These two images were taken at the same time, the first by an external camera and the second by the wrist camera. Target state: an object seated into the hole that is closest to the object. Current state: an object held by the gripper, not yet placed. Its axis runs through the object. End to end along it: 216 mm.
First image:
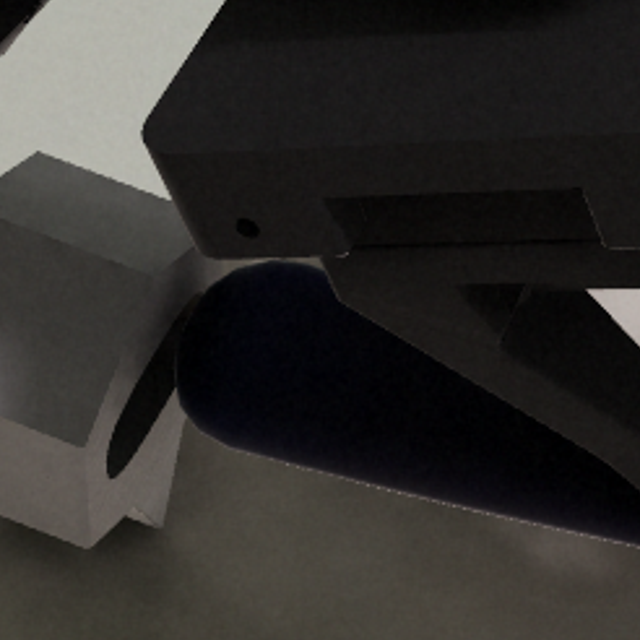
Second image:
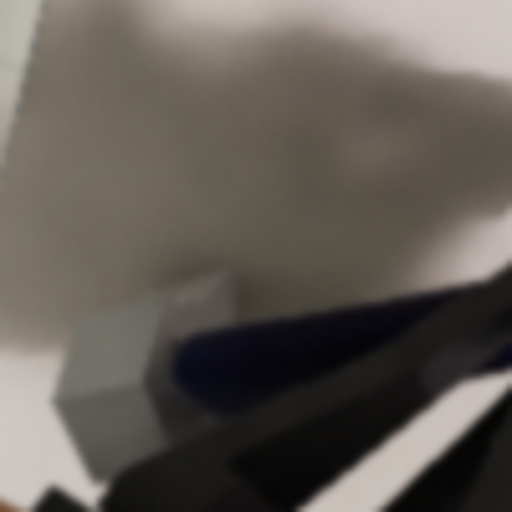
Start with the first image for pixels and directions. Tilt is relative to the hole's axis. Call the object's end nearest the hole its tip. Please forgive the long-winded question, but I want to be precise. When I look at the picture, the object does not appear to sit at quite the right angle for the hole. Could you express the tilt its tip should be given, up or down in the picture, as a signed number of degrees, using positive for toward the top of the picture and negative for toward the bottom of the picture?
+4°
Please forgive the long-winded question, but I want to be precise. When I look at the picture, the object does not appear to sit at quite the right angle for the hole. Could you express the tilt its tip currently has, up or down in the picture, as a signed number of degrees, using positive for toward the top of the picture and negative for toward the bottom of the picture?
-4°
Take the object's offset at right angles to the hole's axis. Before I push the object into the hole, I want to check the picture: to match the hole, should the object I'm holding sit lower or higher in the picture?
lower
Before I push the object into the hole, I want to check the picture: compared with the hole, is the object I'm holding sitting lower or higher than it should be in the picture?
higher
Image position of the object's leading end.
(187, 331)
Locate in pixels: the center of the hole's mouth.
(156, 384)
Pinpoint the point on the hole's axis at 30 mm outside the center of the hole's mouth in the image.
(384, 471)
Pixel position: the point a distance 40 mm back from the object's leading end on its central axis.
(500, 424)
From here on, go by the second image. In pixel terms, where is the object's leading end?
(188, 385)
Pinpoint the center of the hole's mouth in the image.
(204, 385)
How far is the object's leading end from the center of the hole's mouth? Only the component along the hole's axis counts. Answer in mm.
1.2 mm
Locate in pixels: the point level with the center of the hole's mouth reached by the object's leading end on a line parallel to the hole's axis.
(183, 386)
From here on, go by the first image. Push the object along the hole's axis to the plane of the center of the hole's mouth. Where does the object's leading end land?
(178, 327)
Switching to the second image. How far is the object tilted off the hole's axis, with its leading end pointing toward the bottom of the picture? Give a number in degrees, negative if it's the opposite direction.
0
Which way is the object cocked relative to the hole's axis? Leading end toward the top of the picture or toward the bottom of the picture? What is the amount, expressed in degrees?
0°
